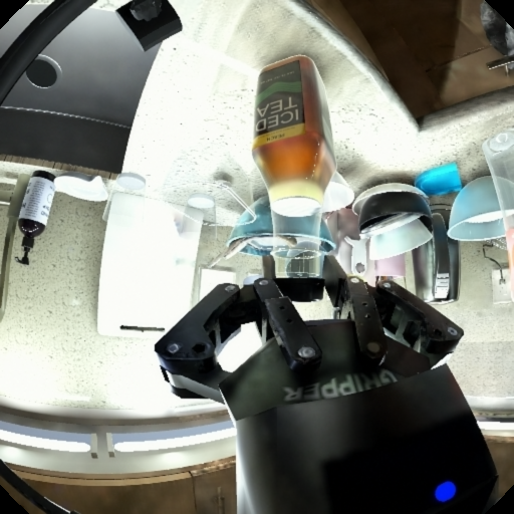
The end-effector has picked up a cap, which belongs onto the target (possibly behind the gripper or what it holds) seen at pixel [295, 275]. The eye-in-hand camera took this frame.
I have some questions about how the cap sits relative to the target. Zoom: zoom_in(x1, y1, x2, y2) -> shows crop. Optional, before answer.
zoom_in(240, 220, 350, 330)
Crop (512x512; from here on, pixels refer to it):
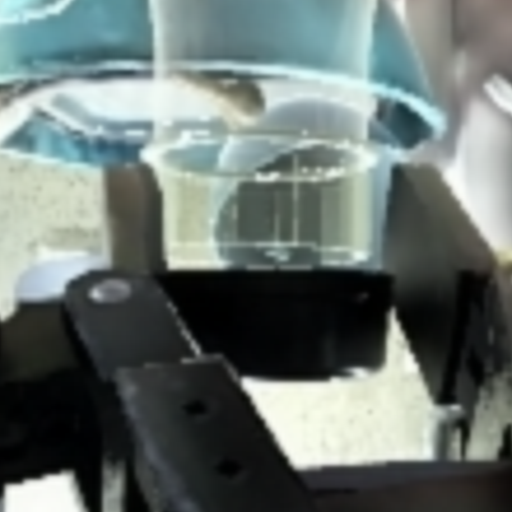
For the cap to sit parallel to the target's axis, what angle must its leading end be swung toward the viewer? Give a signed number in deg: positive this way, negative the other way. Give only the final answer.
-3
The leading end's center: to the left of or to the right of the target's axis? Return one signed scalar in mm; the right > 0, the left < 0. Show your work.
Leading end at [267, 272], target at [257, 255]
Gap along the axis ≈ 2.6 mm
Pushed straight on, it lands at [268, 256]
Its miss has a component of 11.1 px to the right
Scale that way ≈ 6.37 px/mm
Offset = 11.1 / 6.37 = 1.7 mm
Answer: +1.7
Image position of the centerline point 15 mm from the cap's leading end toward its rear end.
[265, 369]
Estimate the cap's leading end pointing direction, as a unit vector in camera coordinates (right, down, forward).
[0.03, -0.99, 0.12]
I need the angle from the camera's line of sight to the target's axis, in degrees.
84°
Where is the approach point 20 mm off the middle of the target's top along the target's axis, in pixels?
[253, 384]
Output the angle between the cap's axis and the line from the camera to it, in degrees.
88°
